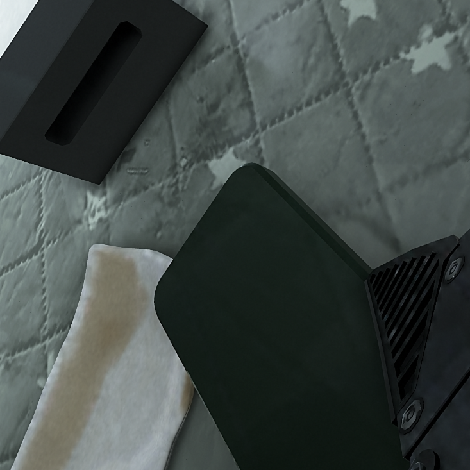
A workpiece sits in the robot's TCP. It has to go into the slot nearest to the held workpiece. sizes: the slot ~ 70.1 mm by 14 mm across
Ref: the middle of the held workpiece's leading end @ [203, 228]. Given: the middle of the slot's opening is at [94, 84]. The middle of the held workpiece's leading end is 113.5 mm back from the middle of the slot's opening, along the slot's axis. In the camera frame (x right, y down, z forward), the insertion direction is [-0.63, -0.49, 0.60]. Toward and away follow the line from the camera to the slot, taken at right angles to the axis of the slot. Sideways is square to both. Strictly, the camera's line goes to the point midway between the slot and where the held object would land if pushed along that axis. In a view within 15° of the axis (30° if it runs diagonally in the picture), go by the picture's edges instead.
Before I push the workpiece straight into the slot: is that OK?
No. Tilt the workpiece's rear end 3.1° to the right and 7.1° further from the camera, pivoting on its leading end. Move the workpiece 5.9 mm to the right and 2.1 mm nearer to the camera. Then guide it straight in.

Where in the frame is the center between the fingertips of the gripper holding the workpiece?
[333, 399]

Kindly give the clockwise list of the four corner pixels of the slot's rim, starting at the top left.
[122, 18], [145, 32], [67, 147], [41, 138]

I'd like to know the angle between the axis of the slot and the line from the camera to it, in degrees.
33.2

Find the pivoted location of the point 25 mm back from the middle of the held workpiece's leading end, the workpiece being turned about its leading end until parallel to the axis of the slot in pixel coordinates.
[239, 269]

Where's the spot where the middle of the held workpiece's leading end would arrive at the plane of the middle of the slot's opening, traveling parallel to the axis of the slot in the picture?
[86, 95]
